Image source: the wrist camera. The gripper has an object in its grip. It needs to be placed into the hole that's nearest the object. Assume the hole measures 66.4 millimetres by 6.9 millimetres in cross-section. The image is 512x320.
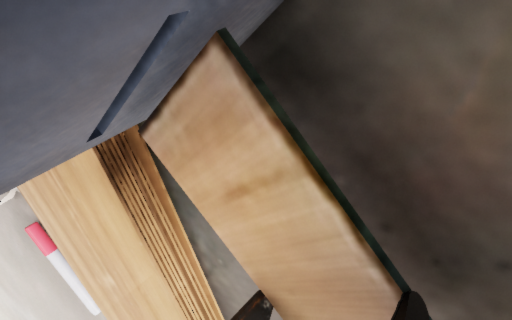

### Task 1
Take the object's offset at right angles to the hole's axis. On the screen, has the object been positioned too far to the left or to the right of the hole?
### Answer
It has been positioned too far to the right.

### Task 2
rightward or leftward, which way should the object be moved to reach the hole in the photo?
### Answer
leftward
